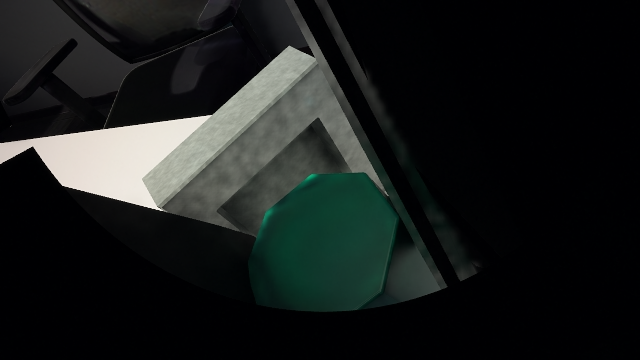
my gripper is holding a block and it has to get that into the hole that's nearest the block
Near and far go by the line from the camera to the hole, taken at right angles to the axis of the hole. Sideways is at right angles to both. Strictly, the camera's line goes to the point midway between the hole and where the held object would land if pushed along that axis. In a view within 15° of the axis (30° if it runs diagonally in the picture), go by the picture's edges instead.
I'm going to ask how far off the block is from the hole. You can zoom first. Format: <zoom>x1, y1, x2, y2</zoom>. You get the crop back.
<zoom>160, 30, 490, 360</zoom>
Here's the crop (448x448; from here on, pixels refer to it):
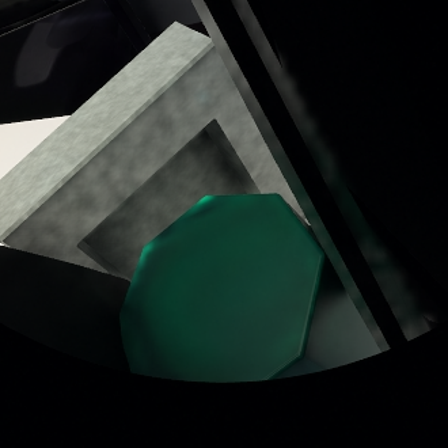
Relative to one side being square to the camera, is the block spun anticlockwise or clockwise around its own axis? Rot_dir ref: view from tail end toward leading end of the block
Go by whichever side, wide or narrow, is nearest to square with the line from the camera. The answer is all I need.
Anticlockwise
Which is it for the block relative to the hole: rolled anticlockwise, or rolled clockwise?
Anticlockwise
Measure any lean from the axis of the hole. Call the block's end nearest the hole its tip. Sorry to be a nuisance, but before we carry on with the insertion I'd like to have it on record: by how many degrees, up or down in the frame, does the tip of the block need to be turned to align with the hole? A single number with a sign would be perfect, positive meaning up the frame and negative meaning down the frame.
-14°
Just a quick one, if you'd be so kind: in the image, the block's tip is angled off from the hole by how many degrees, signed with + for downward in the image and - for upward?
-14°
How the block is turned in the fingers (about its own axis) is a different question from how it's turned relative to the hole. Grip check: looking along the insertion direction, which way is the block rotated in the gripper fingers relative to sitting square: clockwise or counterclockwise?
Counterclockwise
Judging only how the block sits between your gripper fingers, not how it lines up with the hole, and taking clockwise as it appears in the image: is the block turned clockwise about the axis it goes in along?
No
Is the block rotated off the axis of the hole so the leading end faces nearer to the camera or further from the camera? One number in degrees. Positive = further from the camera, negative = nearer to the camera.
+3
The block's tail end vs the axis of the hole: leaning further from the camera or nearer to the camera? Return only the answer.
Nearer
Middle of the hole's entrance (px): [190, 230]
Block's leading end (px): [229, 261]
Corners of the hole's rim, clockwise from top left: [75, 246], [213, 115], [277, 218], [172, 322]
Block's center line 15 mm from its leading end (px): [258, 314]
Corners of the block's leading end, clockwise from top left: [137, 250], [210, 188], [302, 269], [243, 315]
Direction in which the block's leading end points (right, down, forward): [-0.37, -0.62, 0.69]
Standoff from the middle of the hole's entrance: 14.5 mm
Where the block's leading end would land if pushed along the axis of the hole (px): [192, 226]
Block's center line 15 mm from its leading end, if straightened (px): [274, 303]
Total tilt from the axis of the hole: 14°
